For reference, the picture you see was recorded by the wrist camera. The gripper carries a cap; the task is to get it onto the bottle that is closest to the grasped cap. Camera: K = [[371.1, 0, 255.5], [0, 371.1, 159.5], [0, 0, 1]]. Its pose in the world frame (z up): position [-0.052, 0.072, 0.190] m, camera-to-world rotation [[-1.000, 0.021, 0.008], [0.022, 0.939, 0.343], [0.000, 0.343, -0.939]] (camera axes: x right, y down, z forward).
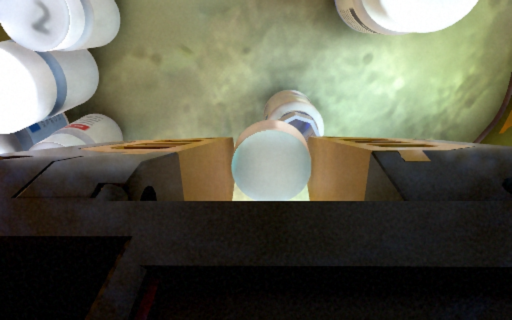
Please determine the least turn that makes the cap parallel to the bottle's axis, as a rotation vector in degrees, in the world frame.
[2, -2, 0]

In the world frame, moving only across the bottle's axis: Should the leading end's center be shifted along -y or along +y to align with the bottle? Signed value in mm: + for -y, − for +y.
-3.5

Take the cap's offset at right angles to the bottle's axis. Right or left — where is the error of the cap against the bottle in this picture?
Left

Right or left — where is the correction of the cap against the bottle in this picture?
Right

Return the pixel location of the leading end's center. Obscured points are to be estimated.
(271, 155)

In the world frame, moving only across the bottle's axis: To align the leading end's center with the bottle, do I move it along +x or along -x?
-x

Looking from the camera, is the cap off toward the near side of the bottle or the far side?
Near side

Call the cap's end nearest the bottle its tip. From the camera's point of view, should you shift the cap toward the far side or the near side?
The far side

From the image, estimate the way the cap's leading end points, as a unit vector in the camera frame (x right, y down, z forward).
[0.03, -0.38, 0.93]

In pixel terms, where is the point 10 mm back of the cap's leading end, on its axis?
(271, 167)

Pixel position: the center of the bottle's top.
(297, 138)

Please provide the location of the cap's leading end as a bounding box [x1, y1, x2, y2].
[233, 119, 308, 188]

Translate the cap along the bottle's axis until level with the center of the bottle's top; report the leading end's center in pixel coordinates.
(268, 130)

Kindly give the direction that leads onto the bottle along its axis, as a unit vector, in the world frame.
[0.00, 0.00, -1.00]

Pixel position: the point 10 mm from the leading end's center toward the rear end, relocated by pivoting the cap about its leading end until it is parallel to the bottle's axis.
(272, 166)
